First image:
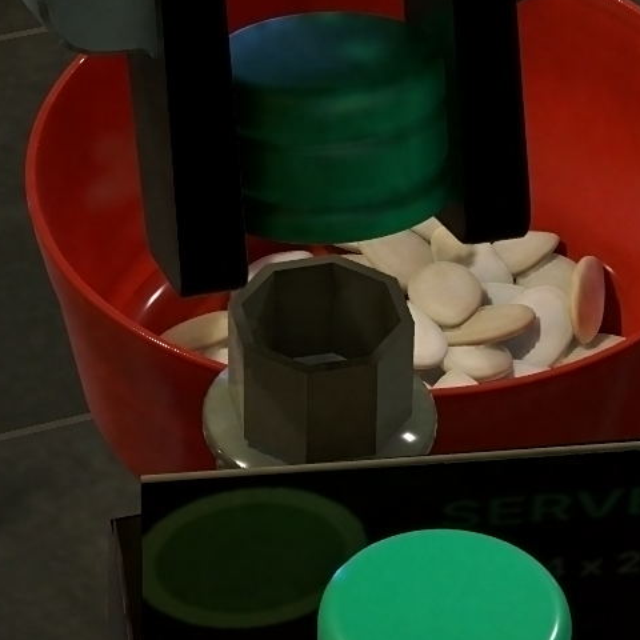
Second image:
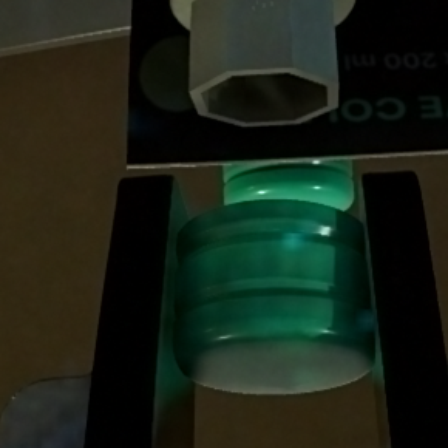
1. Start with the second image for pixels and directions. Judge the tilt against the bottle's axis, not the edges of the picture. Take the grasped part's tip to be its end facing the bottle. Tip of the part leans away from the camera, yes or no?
Yes
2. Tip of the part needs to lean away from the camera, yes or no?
No
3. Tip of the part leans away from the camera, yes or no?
Yes
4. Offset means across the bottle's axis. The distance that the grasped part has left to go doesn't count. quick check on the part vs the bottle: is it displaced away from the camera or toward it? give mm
away from the camera, 3.8 mm
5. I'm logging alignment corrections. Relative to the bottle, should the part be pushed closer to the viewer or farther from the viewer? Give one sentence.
It should be pushed closer to the viewer.
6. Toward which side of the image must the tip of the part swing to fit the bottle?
Left
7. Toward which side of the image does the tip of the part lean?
Right
